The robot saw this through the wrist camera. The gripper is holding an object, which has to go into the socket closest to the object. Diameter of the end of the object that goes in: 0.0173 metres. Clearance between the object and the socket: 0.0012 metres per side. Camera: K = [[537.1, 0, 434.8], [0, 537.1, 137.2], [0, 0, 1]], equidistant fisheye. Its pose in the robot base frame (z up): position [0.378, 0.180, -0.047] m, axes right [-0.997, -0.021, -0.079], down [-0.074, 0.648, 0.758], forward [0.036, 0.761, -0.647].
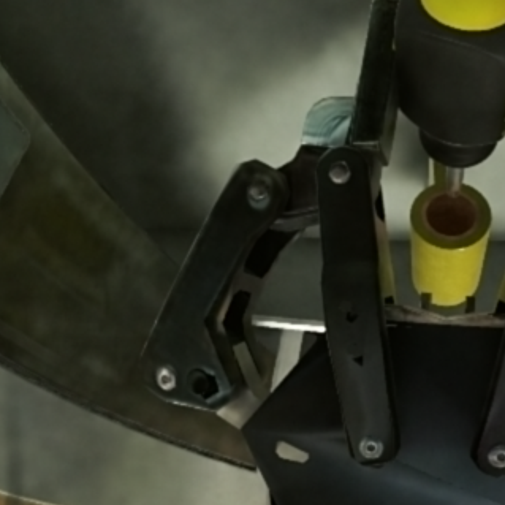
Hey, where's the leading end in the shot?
(452, 196)
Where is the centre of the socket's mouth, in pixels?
(451, 214)
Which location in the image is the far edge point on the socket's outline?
(452, 193)
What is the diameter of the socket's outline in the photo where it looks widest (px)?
50 px
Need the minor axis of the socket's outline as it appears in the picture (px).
42 px
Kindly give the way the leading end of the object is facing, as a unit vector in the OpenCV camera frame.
[-0.01, 0.53, 0.85]
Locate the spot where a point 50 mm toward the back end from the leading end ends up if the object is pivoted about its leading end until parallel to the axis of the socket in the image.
(460, 101)
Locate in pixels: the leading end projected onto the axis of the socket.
(452, 195)
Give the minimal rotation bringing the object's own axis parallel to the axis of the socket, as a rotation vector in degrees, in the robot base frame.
[8, 0, 0]
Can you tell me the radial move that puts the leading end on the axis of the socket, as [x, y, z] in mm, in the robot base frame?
[0.1, 0.0, -0.5]
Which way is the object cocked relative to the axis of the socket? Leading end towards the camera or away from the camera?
away
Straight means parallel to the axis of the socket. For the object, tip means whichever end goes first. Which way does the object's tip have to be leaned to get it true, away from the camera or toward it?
Toward
